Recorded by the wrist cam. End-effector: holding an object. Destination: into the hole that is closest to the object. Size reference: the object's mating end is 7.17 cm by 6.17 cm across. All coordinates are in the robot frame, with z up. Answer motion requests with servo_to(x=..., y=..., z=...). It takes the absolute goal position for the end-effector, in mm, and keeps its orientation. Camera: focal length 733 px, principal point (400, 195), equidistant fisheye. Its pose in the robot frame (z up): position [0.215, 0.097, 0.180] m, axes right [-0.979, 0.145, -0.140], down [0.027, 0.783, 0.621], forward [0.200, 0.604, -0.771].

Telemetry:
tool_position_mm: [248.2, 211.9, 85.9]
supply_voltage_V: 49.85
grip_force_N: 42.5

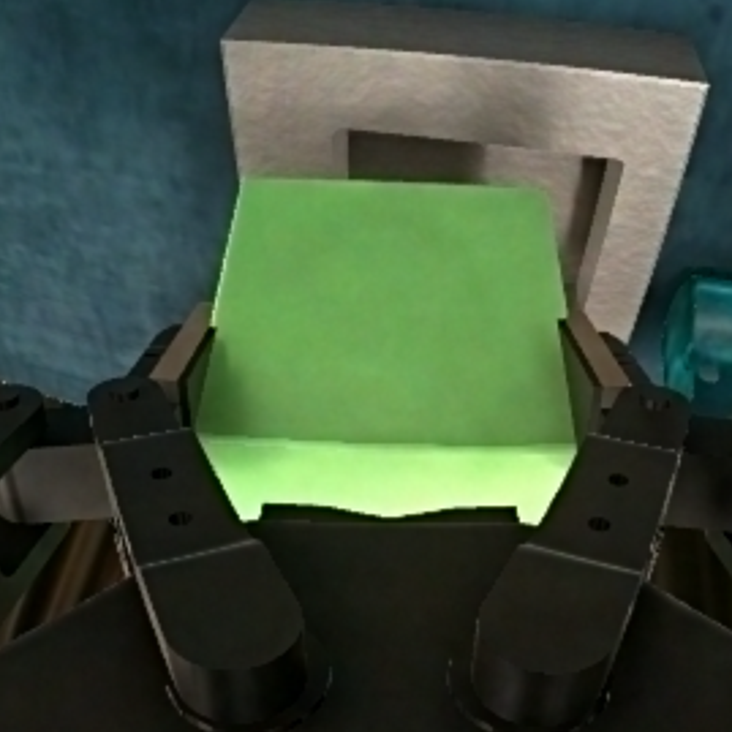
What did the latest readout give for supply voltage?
49.85 V
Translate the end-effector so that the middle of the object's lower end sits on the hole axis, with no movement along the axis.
servo_to(x=230.8, y=221.8, z=85.9)
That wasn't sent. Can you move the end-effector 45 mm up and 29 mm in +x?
servo_to(x=277.2, y=211.9, z=130.9)
